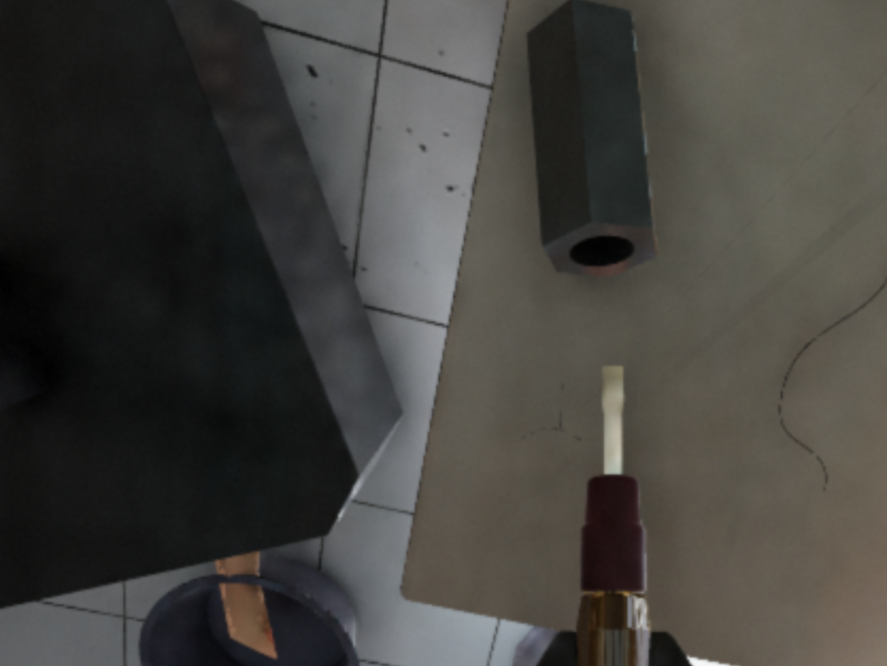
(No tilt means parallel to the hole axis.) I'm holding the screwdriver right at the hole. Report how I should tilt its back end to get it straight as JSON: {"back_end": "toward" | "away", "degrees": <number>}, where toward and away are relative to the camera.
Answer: {"back_end": "away", "degrees": 8}
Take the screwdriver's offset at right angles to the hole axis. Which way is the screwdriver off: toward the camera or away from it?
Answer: Away from the camera, 4 mm.
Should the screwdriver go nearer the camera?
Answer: Yes
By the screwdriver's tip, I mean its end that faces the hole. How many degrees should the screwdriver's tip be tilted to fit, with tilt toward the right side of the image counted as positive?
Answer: -5°
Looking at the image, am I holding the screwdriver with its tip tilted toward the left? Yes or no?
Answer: No
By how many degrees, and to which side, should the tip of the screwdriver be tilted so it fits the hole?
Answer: 5° to the left
